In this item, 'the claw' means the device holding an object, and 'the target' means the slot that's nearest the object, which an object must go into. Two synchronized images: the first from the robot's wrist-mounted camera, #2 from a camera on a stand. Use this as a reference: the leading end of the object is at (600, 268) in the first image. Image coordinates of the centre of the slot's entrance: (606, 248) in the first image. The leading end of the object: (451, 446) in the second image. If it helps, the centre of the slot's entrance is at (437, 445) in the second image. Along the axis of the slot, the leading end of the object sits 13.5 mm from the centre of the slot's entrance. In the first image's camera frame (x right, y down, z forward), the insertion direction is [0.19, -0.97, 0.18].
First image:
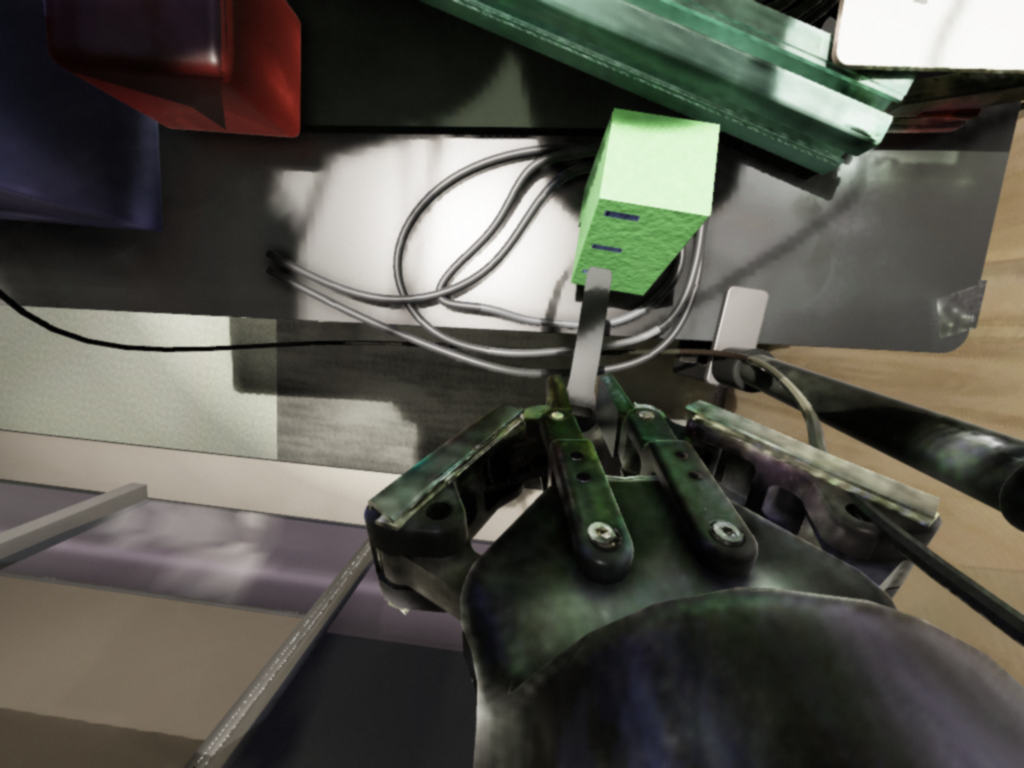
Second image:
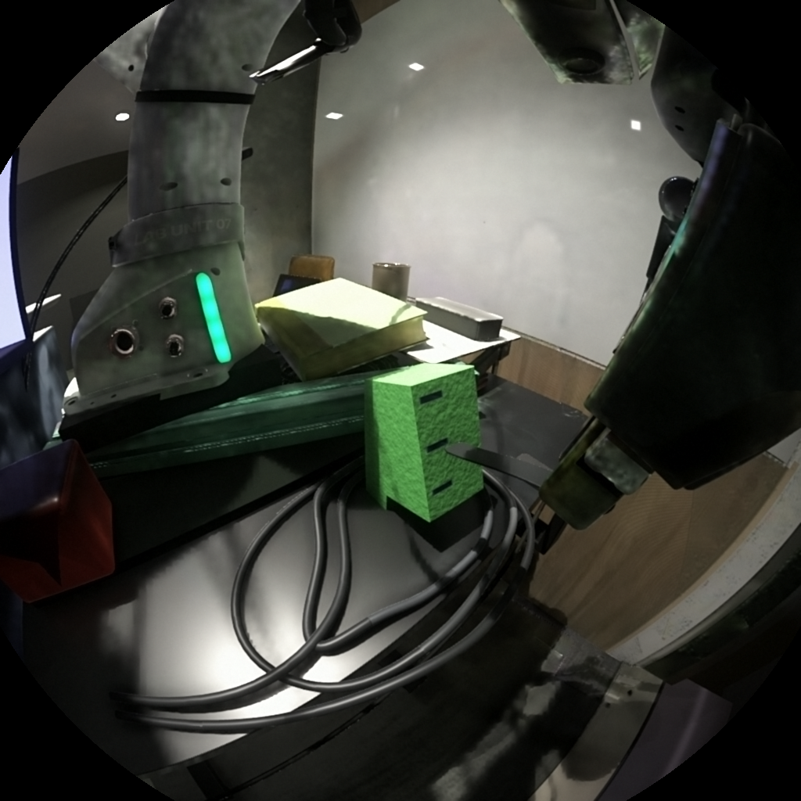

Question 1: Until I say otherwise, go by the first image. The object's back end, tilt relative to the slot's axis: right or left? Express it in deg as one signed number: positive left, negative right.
+0.4
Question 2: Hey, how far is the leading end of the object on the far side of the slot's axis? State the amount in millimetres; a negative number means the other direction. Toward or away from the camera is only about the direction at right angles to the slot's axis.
-4
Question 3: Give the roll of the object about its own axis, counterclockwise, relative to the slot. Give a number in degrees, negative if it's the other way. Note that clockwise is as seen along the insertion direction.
-2.1
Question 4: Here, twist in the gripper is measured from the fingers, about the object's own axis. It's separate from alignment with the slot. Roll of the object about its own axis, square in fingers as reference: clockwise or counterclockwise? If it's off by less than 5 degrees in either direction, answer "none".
none
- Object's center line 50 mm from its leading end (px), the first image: (584, 365)
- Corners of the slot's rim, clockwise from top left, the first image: (594, 244), (621, 248), (619, 252), (592, 247)
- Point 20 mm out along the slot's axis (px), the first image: (601, 284)
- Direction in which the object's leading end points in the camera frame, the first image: [0.18, -0.98, 0.12]
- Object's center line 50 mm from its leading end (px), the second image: (539, 480)
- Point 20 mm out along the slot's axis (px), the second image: (464, 454)
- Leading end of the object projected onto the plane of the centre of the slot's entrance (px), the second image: (433, 440)
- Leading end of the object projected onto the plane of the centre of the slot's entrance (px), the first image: (604, 243)
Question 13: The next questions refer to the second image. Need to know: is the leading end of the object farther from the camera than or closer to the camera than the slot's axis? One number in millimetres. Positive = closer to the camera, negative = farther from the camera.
+4
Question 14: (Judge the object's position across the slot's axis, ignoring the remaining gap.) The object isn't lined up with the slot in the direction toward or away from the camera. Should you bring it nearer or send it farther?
Farther
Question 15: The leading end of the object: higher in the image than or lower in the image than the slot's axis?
Higher
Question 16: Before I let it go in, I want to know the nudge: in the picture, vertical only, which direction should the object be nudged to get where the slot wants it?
Down
